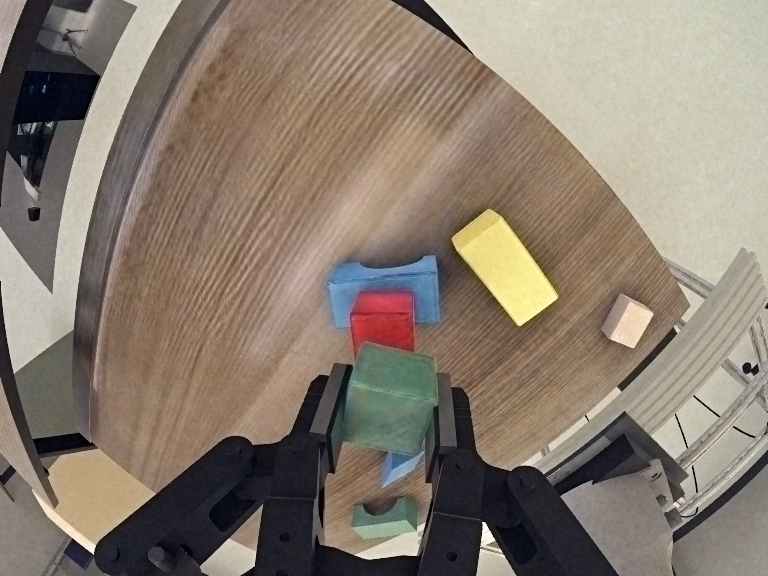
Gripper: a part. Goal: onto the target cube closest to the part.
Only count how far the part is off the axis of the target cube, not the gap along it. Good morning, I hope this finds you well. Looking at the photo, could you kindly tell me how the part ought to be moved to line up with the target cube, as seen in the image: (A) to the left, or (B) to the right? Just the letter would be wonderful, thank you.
A
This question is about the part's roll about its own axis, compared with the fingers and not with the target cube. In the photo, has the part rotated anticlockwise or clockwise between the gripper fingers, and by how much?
It has rotated 9° clockwise between the fingers.
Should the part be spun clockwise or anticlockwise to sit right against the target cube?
anticlockwise
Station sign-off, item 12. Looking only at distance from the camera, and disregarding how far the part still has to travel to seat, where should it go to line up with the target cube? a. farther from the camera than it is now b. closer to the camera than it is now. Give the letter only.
b
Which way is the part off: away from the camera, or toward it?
away
